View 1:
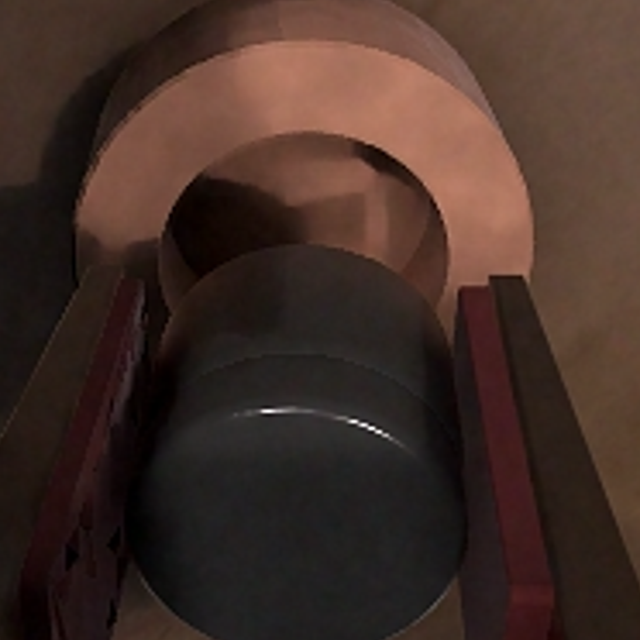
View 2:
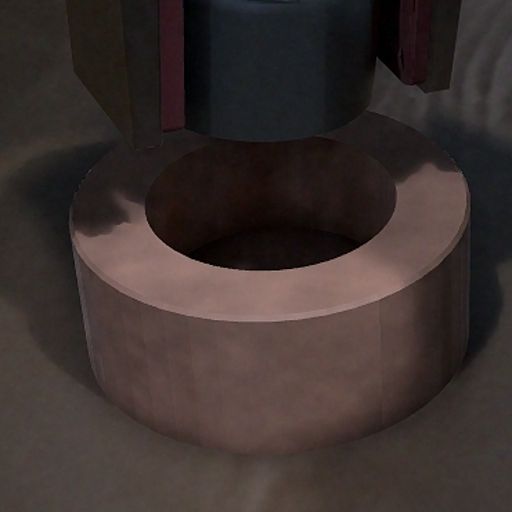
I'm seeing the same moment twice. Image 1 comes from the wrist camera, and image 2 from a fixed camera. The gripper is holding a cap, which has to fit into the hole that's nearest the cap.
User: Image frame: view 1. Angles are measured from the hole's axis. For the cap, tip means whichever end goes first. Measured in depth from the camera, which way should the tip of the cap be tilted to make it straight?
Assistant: Toward the camera
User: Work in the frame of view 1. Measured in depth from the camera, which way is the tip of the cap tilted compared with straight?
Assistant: Away from the camera
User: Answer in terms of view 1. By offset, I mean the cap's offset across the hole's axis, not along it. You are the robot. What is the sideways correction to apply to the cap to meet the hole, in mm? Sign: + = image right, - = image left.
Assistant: +1.0 mm
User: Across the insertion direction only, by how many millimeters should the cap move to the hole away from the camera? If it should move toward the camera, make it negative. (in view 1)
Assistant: -4.2 mm
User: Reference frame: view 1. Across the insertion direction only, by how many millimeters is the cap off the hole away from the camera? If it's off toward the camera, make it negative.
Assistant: +4.2 mm
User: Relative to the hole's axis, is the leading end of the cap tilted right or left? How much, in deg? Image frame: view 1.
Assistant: right, 4.4°
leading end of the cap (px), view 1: [305, 374]
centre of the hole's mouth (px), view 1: [304, 267]
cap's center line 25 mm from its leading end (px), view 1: [295, 531]
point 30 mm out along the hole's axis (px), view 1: [319, 423]
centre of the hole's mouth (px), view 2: [271, 198]
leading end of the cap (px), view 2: [255, 81]
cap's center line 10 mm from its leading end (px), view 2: [257, 12]
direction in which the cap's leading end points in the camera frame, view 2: [-0.10, 0.81, 0.57]
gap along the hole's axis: 15.8 mm
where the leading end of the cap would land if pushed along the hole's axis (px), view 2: [263, 182]
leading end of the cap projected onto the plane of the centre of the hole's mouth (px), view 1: [299, 299]
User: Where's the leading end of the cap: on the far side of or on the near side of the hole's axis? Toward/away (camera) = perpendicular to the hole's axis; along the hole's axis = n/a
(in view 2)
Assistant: far side
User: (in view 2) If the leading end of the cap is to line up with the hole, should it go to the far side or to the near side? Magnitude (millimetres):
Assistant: near side, 4.2 mm
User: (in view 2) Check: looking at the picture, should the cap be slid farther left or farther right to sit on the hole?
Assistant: Farther right
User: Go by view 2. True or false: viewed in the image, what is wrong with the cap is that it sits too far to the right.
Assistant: False
